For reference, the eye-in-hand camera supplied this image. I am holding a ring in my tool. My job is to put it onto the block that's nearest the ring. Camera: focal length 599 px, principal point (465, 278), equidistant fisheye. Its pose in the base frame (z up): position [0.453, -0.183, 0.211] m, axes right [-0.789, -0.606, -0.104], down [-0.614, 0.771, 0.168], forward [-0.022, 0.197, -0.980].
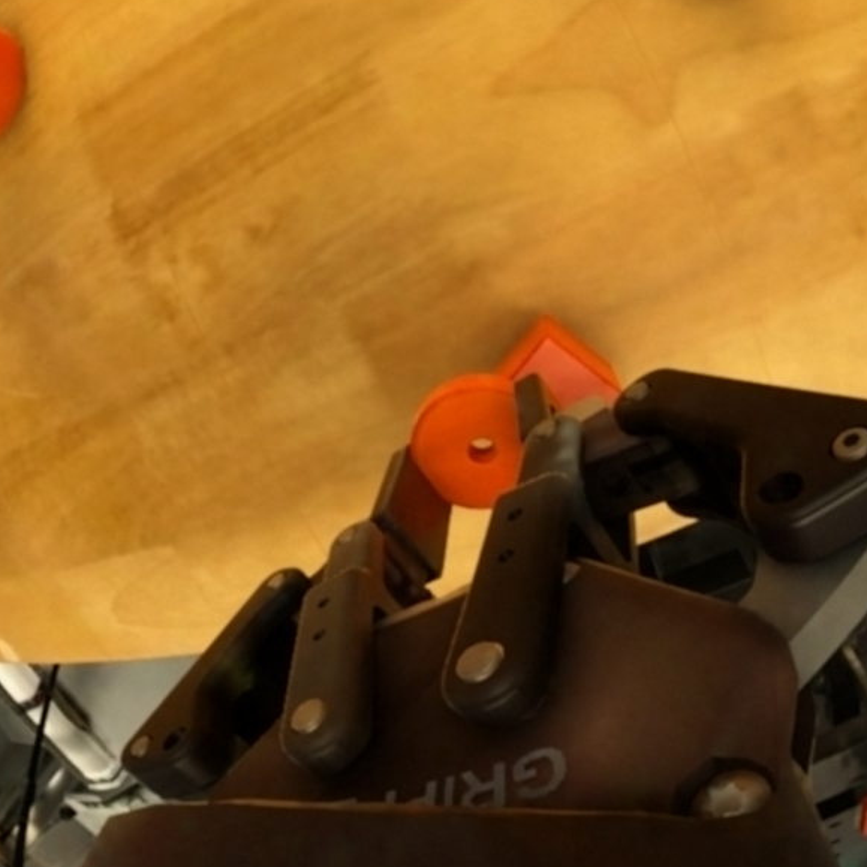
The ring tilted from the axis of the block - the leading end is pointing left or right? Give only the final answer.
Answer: Left
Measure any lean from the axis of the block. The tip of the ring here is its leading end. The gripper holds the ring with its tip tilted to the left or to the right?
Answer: The tip is tilted to the left.
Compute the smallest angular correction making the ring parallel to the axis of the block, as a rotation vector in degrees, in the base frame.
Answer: [-2, 4, 0]
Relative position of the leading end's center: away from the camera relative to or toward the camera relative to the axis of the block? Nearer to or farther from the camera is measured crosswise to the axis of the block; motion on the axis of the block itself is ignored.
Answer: Away
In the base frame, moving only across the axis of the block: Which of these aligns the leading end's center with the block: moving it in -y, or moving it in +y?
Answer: -y
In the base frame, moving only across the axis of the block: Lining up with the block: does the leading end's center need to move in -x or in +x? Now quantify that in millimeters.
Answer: 17.0 mm -x
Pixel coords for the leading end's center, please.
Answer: (480, 435)
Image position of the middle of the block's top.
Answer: (558, 398)
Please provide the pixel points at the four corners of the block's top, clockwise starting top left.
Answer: (547, 333), (626, 395), (568, 458), (490, 400)
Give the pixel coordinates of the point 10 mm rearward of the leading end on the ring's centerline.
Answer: (480, 452)
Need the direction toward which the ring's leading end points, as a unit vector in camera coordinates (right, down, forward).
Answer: [0.03, -0.18, 0.98]
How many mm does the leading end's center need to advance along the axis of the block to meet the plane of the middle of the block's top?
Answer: 26.3 mm
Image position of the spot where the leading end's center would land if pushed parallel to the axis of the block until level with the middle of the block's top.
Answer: (487, 401)
